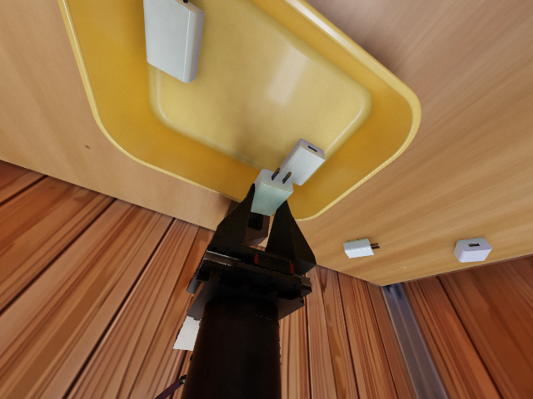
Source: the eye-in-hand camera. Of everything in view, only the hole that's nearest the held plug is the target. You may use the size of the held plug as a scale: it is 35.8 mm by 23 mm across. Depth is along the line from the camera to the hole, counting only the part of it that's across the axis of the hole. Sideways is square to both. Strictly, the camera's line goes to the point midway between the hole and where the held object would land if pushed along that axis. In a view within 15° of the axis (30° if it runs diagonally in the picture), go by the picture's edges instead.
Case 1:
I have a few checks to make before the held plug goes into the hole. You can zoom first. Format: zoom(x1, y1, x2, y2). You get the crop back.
zoom(200, 130, 310, 240)
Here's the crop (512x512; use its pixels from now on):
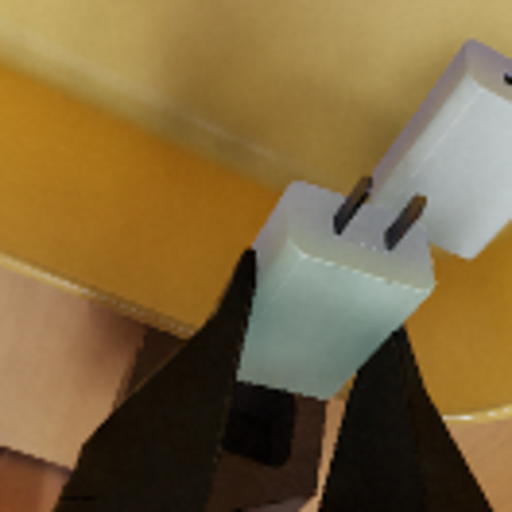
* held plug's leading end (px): (274, 351)
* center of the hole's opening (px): (231, 409)
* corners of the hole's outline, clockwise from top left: (177, 347), (299, 394), (287, 473), (153, 425)
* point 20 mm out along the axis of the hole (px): (257, 374)
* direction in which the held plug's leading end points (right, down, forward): [-0.44, 0.56, 0.70]
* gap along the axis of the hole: 37.2 mm
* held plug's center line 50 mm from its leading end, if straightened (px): (368, 227)
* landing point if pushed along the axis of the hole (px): (222, 419)
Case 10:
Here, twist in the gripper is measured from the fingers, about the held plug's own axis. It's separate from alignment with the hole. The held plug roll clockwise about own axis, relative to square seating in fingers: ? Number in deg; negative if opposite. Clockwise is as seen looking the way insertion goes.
-8
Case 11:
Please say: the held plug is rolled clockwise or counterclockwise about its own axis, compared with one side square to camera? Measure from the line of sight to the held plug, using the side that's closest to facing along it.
counterclockwise
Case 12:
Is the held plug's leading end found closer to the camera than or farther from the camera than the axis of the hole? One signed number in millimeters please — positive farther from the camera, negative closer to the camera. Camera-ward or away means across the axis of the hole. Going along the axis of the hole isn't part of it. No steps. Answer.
-4.9
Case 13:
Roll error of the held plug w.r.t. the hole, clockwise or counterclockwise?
counterclockwise
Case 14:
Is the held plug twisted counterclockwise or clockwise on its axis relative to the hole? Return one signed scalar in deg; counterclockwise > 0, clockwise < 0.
10
